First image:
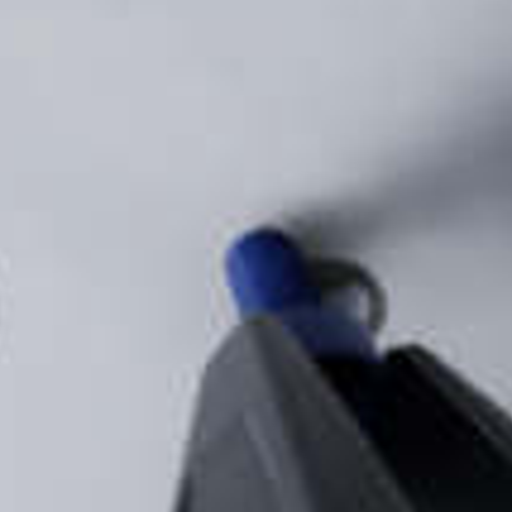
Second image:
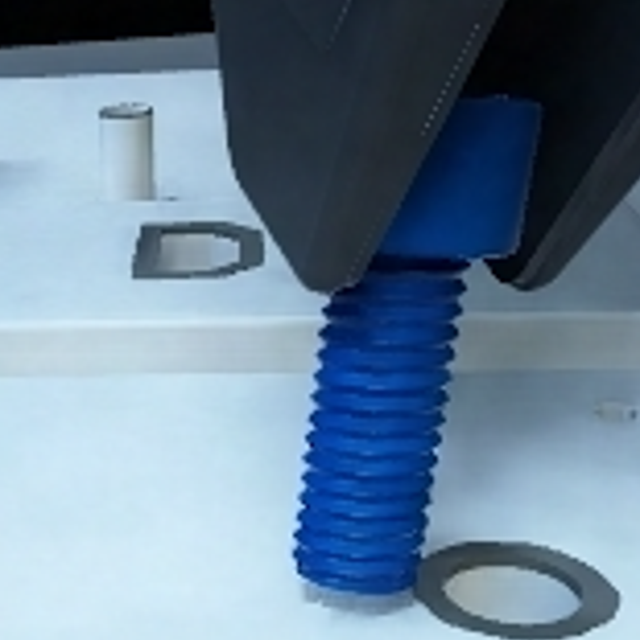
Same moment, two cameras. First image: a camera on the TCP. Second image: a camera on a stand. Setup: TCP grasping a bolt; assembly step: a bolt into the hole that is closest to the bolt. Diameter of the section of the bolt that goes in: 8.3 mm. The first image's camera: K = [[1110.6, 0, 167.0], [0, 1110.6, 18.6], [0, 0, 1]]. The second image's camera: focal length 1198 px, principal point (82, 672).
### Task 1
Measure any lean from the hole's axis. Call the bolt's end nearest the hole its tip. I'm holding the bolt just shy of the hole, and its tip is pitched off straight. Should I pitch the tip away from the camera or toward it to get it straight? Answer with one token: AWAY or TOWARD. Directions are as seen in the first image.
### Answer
TOWARD
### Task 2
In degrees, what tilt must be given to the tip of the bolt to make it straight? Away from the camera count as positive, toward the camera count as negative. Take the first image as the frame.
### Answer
-4°
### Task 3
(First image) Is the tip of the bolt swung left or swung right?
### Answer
It's swung left.
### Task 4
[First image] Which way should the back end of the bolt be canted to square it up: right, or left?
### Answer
It should be canted left.
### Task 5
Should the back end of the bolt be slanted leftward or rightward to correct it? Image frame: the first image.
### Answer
It should be slanted leftward.
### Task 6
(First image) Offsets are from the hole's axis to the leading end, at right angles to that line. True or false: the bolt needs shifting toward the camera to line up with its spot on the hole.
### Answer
False
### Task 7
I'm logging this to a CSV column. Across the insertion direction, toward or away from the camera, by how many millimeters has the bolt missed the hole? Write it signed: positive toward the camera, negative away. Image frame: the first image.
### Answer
7.7
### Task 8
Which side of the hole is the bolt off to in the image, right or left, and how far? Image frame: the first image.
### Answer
Left, 7.1 mm
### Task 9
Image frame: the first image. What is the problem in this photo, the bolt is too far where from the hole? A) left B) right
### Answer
A
